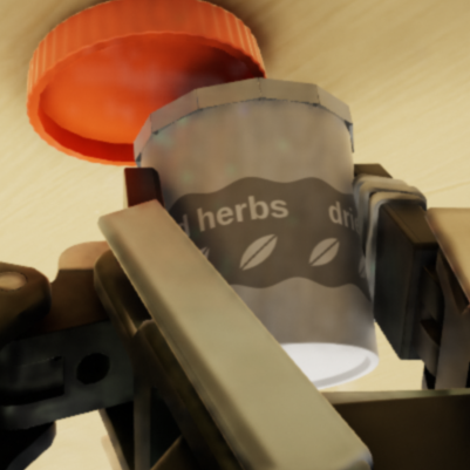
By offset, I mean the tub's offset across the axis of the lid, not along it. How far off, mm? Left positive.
-18.7 mm

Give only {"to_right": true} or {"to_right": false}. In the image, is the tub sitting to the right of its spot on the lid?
{"to_right": true}

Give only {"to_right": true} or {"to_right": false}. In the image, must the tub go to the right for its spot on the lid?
{"to_right": false}

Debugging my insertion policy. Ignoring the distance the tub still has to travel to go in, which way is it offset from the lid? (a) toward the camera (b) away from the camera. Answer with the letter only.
b

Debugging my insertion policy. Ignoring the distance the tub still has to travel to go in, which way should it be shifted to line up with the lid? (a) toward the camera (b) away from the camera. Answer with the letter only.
a
